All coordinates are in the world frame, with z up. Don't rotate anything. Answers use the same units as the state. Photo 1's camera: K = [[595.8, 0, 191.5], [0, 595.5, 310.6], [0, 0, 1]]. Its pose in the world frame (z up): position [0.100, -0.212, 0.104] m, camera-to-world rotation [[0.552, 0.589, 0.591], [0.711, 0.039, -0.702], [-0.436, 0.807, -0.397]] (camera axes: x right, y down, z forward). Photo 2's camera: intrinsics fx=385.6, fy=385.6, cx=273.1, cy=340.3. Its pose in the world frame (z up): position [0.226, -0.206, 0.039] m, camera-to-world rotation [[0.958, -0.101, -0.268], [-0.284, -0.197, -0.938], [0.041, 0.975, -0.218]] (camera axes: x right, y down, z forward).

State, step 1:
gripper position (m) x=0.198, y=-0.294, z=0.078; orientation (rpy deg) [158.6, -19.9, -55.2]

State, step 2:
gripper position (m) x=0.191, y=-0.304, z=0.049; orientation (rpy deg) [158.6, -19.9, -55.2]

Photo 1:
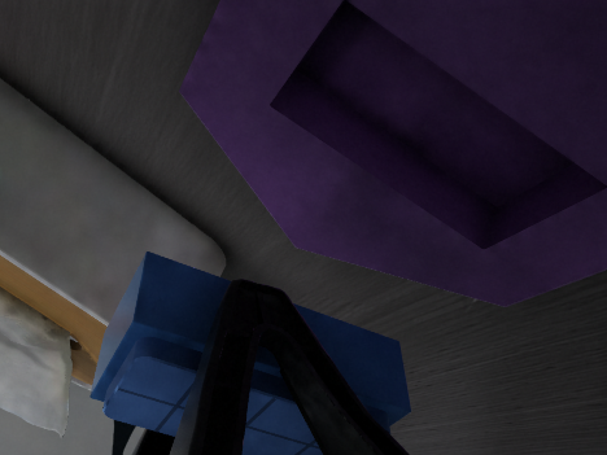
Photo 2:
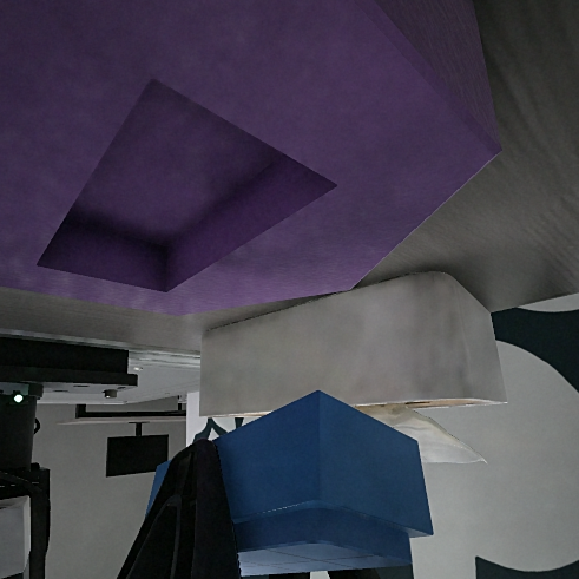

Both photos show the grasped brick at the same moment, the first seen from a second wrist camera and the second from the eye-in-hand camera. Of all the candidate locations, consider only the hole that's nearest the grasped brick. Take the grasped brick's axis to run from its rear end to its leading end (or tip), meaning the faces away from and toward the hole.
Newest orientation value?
[158.6, -19.9, -55.2]
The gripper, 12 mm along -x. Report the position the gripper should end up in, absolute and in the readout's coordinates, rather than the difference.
x=0.179, y=-0.304, z=0.049
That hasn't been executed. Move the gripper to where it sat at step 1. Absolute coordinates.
x=0.198, y=-0.294, z=0.078
